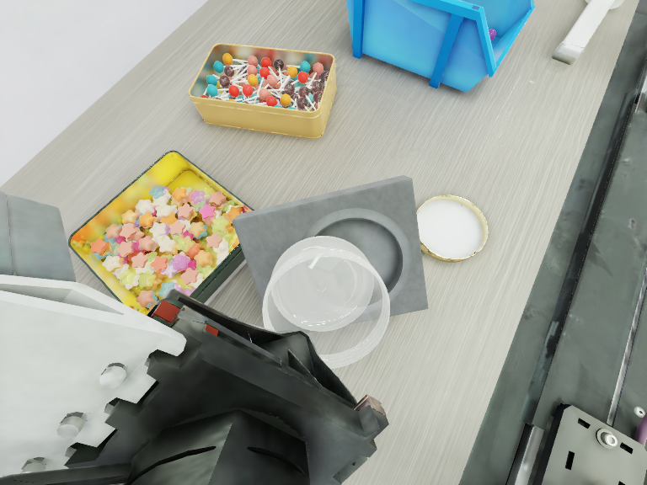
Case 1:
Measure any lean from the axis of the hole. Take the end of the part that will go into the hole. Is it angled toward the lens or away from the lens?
Away from the lens
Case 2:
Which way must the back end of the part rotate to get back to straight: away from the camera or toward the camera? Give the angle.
Away from the camera, 4°
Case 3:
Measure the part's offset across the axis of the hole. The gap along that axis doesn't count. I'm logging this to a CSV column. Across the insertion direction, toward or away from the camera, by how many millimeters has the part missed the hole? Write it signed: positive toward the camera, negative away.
-7
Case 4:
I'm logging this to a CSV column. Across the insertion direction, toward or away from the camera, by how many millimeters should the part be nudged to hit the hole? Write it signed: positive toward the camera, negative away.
7
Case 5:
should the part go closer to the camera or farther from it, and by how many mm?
closer to the camera, 7 mm
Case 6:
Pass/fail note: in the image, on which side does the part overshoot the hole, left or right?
Left
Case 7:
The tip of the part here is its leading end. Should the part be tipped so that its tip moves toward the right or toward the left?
Its tip should move toward the right.
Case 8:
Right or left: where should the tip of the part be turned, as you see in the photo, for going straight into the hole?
right
